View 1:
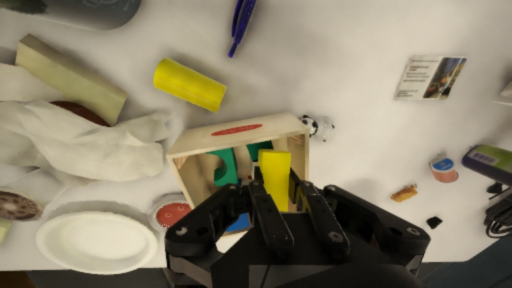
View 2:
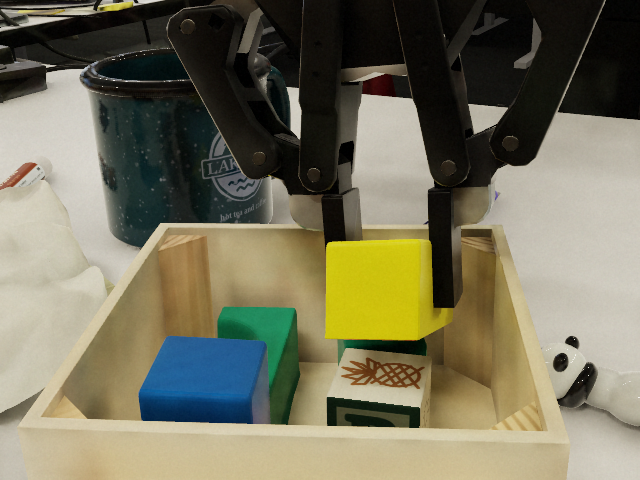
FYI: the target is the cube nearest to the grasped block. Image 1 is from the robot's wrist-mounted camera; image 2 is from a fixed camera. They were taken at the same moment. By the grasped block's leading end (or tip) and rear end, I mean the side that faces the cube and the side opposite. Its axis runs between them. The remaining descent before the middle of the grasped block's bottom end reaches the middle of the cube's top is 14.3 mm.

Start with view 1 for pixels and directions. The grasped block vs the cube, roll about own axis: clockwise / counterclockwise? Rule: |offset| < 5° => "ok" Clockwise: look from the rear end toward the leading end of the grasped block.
ok
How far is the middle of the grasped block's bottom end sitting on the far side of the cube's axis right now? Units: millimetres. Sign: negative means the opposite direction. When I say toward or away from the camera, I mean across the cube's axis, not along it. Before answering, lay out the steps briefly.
View 1: leading end at (270, 174), cube at (264, 171)
View 2: leading end at (394, 330), cube at (380, 374)
Let g be the gap along the axis, d the offset away from view 1's camera, and s the offset to the right in view 1
s ≈ 5.0 mm
In view 1 it looks 6.0 mm out along the axis: 0.63 g + 0.78 d - 0.02 s = 6.0
In view 2 it looks 14.4 mm out along the axis: 0.84 g - 0.54 d + 0.07 s = 14.4
Solving: g = 14.3 mm, d = -3.7 mm
Answer: -3.7
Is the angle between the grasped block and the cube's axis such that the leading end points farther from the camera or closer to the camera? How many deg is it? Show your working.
If it were straight, the grasped block would be seen about 41° from end-on
It's seen about 17° from end-on
Its rear end leans 41 - 17 = 24° closer to the camera, so its leading end points farther from the camera
Answer: Farther, 24°
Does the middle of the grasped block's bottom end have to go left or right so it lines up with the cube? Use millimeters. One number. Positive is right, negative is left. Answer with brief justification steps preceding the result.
Leading end at (270, 174), cube at (264, 171)
Gap along the axis ≈ 14.3 mm
Pushed straight on, it lands at (267, 167)
Its miss has a component of 4.0 px right
Scale that way ≈ 0.8 px/mm
Offset = 4.0 / 0.8 = 5.0 mm
Answer: -5.0
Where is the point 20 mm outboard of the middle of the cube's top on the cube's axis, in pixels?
(267, 181)
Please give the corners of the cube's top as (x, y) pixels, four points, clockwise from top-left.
(252, 161), (277, 160), (275, 179), (252, 181)
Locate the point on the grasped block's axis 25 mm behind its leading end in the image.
(273, 181)
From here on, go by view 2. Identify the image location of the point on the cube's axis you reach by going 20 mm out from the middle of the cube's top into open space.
(380, 321)
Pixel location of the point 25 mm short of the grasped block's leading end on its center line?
(392, 253)
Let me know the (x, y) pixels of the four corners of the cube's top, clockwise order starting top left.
(345, 346), (433, 355), (421, 407), (323, 396)
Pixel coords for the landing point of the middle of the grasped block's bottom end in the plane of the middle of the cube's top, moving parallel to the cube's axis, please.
(394, 367)
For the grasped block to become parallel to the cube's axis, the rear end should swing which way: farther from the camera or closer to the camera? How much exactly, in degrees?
Closer, 24°
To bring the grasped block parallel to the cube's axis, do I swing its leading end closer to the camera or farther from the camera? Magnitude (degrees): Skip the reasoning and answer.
Farther, 24°
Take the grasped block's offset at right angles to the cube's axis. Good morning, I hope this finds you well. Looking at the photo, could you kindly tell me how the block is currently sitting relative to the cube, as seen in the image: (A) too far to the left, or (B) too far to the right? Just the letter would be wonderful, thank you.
B
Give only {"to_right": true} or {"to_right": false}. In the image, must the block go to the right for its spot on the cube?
{"to_right": false}
